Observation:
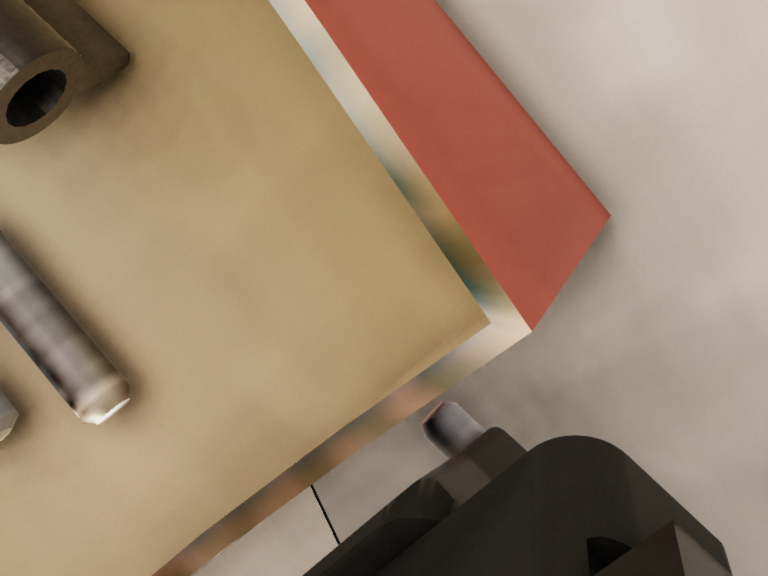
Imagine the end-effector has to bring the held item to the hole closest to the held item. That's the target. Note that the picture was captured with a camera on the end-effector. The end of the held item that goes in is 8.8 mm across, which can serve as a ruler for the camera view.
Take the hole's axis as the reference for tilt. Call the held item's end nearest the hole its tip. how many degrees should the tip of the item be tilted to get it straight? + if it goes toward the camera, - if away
-7°
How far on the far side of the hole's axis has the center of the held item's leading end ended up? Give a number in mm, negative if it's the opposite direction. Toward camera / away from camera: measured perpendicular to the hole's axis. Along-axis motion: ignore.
1.7
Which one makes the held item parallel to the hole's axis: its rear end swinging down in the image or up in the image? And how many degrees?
0°
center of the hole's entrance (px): [36, 98]
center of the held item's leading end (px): [433, 412]
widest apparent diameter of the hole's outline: 75 px
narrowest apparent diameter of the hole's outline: 37 px
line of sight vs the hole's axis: 62°
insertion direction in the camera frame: [-0.73, -0.68, 0.09]
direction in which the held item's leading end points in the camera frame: [-0.72, -0.70, -0.03]
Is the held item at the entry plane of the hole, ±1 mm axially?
no
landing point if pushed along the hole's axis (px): [72, 69]
